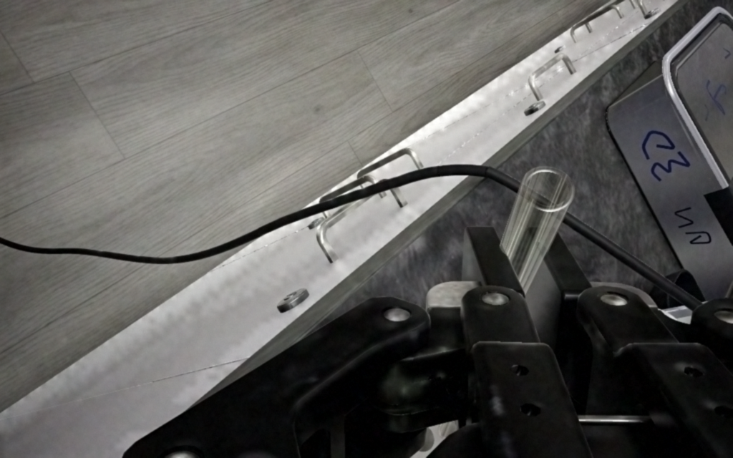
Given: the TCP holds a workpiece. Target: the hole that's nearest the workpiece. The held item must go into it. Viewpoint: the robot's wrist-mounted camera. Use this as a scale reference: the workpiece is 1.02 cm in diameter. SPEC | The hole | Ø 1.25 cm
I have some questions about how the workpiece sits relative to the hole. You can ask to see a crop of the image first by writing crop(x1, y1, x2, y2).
crop(390, 308, 540, 458)
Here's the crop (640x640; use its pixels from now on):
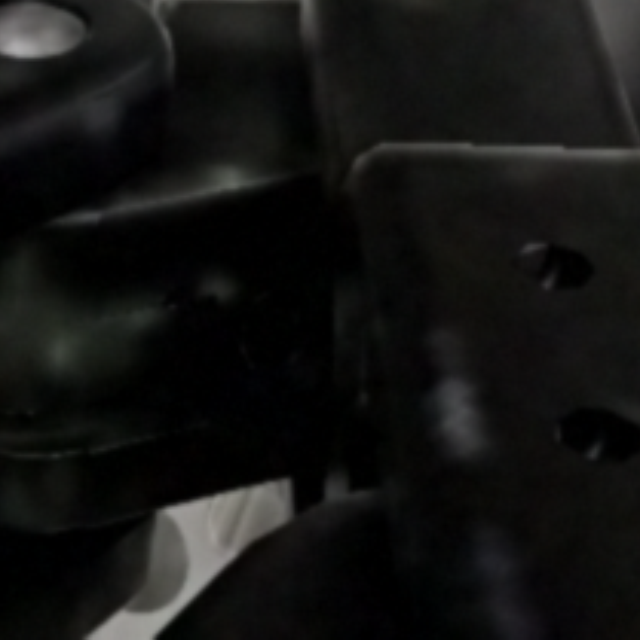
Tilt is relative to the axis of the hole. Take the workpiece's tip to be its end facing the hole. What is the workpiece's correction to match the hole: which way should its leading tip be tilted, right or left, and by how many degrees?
Left, 18 degrees
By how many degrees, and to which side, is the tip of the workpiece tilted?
18° to the right
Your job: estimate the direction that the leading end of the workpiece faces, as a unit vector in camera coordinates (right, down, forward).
[0.02, 0.48, 0.88]
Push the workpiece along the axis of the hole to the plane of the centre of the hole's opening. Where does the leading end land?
(244, 531)
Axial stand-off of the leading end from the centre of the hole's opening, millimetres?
2.6 mm
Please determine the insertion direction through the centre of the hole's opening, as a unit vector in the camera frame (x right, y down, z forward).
[-0.30, 0.55, 0.78]
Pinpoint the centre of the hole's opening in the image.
(133, 553)
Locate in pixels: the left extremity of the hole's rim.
(77, 548)
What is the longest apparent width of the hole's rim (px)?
123
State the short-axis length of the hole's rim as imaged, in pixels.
105
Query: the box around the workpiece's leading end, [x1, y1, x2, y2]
[206, 475, 302, 572]
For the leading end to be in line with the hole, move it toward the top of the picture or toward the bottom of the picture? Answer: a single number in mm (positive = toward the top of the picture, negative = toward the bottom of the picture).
-3.7
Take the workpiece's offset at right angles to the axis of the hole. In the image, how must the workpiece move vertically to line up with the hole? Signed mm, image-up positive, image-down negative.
-3.7 mm
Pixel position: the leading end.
(254, 523)
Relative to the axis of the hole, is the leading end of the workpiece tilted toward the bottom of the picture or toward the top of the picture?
up
